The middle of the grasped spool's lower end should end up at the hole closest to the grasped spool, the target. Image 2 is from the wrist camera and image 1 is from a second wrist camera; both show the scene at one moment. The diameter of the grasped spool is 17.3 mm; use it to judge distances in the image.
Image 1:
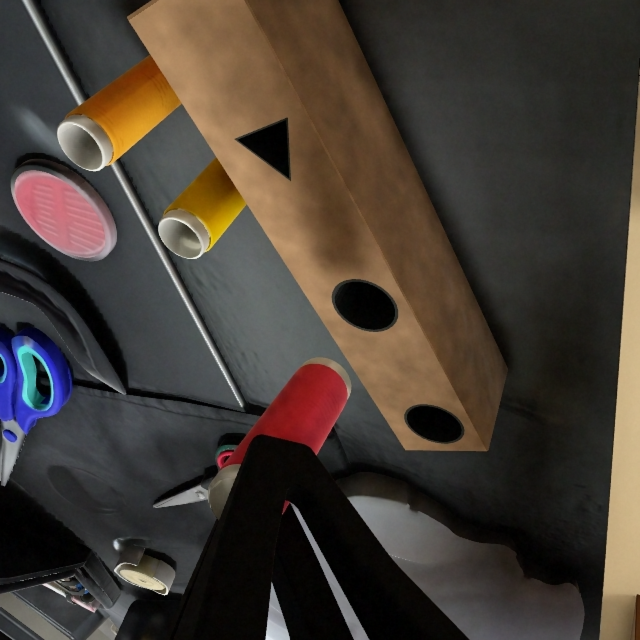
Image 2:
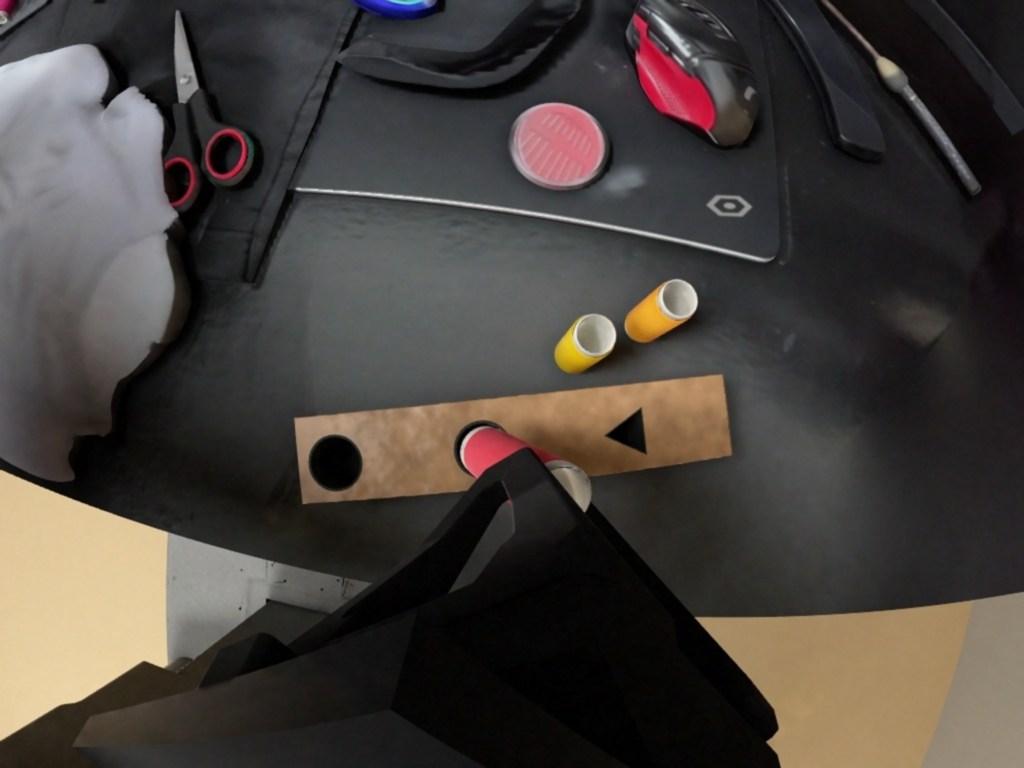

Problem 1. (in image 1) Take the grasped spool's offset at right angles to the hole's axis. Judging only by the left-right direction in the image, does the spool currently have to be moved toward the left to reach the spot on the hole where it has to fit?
No
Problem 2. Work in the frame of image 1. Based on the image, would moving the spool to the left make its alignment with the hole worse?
Yes
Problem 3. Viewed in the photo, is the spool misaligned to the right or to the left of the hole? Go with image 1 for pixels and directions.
Left
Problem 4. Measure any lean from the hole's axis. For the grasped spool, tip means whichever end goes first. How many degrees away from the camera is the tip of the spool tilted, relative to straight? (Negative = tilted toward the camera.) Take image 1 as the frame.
21°
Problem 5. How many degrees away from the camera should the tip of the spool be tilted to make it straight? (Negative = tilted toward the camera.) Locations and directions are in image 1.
-21°
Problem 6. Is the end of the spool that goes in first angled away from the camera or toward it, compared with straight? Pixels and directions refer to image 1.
away
